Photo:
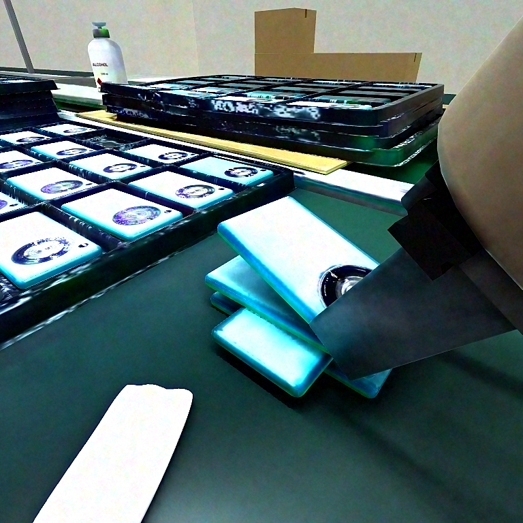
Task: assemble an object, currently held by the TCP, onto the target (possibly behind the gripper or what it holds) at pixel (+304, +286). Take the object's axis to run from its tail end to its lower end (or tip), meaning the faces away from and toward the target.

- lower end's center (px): (317, 271)
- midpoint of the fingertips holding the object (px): (379, 311)
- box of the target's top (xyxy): [204, 239, 416, 366]
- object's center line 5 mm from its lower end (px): (320, 264)
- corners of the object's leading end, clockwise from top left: (214, 231), (287, 202), (435, 316), (366, 384)
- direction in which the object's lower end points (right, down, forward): [-0.13, 0.69, 0.71]
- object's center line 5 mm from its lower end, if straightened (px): (318, 263)
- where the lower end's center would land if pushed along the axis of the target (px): (315, 292)
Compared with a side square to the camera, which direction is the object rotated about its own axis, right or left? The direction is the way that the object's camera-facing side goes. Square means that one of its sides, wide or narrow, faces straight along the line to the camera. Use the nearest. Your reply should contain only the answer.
left
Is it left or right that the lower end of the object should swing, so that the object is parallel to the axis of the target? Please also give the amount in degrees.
right, 9.8°
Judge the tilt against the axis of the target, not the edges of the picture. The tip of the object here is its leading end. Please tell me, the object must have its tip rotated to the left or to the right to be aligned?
To the right.
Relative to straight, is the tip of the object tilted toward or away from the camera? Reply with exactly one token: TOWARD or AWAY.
AWAY
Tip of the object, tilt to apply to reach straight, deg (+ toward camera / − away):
11.0°
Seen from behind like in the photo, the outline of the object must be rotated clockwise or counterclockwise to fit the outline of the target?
counterclockwise
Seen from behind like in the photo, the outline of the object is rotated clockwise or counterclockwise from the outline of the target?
clockwise
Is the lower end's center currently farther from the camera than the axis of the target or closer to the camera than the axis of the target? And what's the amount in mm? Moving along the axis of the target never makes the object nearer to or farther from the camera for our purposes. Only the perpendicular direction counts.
closer, 4 mm
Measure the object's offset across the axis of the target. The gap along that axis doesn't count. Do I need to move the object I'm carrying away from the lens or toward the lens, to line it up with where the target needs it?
I need to move it away from the lens.
